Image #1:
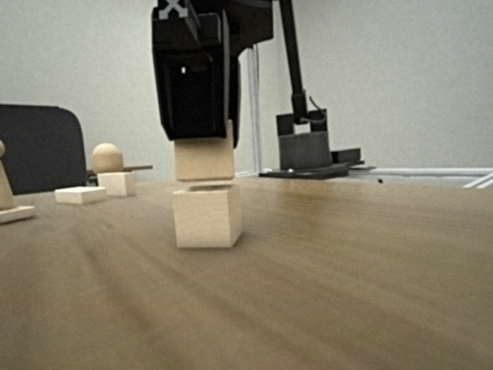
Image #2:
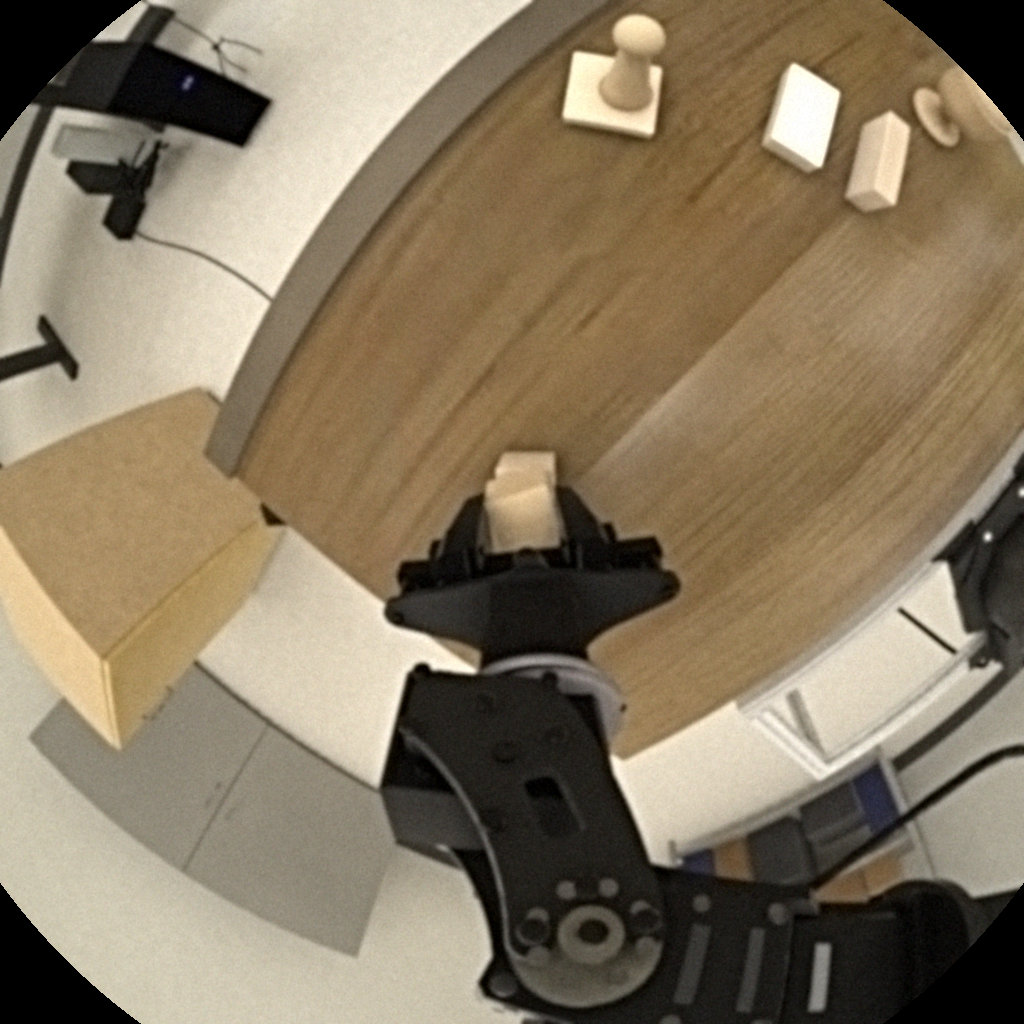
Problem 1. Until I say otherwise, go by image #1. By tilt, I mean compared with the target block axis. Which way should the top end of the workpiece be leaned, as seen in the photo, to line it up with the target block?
Left
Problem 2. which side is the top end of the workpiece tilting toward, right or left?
right
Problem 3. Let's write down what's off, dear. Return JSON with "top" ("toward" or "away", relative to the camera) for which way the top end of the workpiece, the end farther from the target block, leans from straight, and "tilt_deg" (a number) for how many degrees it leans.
{"top": "away", "tilt_deg": 7}
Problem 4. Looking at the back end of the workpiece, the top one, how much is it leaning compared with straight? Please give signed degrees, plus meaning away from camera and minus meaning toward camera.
+7°
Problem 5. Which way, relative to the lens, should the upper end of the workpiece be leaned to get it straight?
Toward the lens
